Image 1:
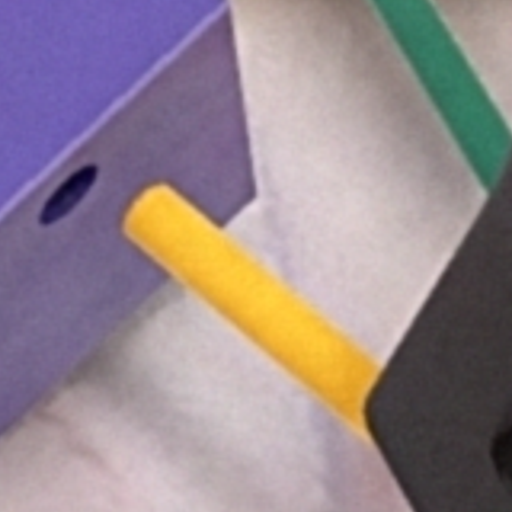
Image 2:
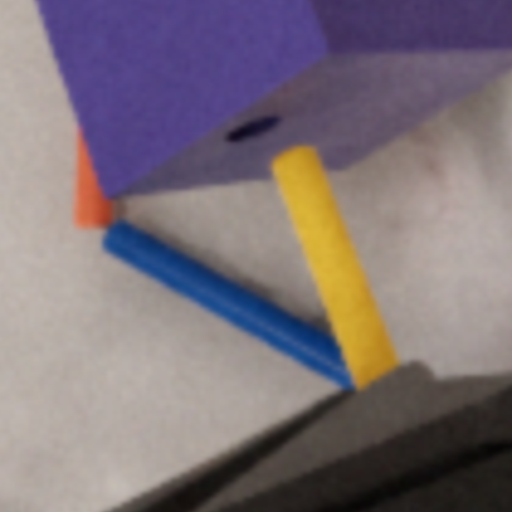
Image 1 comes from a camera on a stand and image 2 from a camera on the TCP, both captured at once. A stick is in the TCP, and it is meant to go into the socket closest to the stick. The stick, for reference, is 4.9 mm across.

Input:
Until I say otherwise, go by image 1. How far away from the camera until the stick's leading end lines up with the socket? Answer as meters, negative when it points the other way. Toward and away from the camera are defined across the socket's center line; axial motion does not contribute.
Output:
-0.0009
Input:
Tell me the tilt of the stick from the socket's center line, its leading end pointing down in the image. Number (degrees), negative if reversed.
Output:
3
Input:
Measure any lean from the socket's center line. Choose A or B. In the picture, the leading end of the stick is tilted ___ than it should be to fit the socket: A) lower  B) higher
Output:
A
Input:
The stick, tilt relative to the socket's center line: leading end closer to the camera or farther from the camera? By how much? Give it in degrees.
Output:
Farther, 2 degrees
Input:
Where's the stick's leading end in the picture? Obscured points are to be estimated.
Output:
(142, 206)
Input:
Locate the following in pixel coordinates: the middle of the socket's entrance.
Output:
(68, 194)
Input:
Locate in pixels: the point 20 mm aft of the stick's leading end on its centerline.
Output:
(338, 372)
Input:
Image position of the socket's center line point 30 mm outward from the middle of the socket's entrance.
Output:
(351, 465)
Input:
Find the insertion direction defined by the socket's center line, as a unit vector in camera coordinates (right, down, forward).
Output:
[-0.67, -0.67, 0.32]
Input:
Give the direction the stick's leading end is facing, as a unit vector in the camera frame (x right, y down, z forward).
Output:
[-0.69, -0.63, 0.36]
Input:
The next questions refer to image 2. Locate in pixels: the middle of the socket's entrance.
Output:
(253, 128)
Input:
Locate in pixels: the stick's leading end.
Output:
(292, 154)
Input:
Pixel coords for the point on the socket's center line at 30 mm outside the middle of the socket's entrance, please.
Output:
(358, 403)
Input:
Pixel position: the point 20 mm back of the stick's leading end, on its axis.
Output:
(363, 336)
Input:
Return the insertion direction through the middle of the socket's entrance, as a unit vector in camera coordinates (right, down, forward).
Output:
[-0.38, -0.88, 0.27]
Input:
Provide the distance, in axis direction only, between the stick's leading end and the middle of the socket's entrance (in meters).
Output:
0.0045 m
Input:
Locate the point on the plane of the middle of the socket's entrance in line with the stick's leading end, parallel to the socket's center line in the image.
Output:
(276, 114)
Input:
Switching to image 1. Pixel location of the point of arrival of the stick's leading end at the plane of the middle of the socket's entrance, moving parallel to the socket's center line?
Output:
(100, 166)
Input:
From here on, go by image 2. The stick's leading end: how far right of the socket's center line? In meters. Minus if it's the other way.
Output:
0.0027
